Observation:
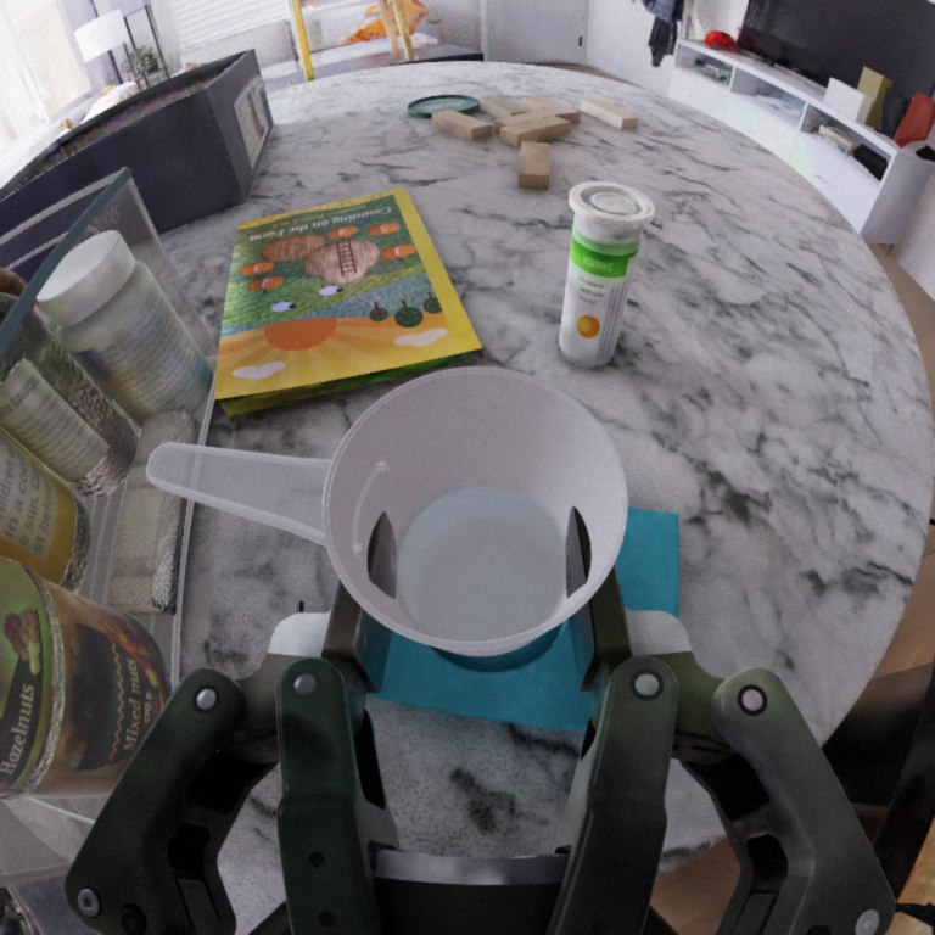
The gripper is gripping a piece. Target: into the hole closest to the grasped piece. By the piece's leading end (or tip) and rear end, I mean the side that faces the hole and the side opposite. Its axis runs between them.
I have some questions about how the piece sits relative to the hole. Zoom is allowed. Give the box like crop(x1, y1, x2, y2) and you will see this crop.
crop(340, 380, 680, 720)
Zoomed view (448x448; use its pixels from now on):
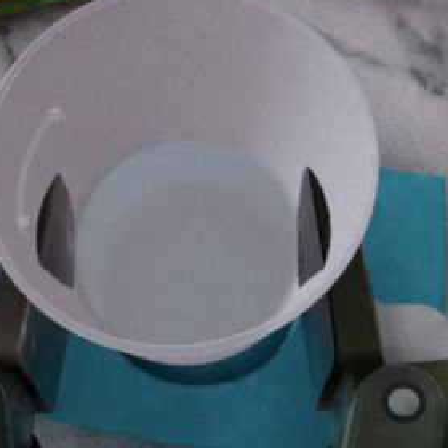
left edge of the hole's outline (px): (92, 279)
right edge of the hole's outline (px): (307, 275)
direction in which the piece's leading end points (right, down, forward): [0.06, 0.42, 0.90]
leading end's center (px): (186, 244)
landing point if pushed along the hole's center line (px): (188, 283)
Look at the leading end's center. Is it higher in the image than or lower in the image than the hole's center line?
lower
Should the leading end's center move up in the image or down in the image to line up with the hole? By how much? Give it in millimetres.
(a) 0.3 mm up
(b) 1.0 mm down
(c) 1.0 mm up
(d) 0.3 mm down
c
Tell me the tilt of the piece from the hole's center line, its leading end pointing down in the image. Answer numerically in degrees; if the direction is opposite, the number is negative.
-4.9
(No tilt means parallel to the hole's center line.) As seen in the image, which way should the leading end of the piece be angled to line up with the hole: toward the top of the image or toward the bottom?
bottom
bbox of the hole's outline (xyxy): [92, 180, 306, 385]
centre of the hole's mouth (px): (199, 279)
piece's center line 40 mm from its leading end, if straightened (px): (180, 145)
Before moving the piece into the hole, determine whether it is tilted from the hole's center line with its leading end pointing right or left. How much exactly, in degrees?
right, 0.7°
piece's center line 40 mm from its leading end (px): (177, 170)
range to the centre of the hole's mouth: 14.3 cm
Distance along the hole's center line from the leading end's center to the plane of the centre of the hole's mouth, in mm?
Unclear when looking along the axis: about 25 to 40 mm. A side view would help.
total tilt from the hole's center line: 5.0°
